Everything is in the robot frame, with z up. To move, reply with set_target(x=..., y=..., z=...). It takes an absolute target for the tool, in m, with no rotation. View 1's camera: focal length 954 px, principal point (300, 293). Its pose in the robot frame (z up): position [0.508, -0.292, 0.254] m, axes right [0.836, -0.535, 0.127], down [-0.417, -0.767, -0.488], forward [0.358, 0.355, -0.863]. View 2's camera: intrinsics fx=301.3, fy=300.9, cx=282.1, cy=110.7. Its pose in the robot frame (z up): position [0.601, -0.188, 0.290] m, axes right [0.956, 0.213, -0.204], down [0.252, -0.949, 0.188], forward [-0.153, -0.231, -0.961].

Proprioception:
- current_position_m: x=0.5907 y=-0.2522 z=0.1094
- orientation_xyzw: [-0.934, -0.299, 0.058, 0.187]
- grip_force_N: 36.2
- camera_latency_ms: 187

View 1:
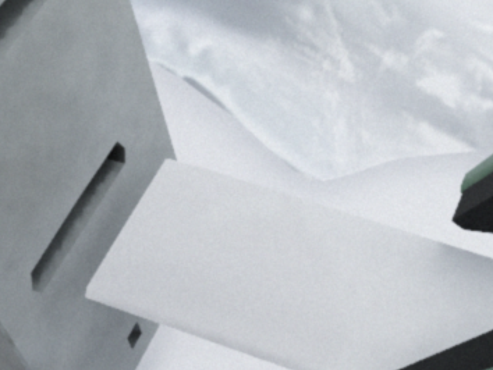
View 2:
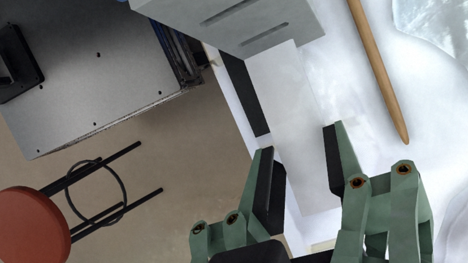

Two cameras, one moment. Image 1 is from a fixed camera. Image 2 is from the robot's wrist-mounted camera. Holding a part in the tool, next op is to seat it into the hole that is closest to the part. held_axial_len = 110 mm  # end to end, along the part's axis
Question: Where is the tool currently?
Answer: x=0.5907 y=-0.2522 z=0.1094
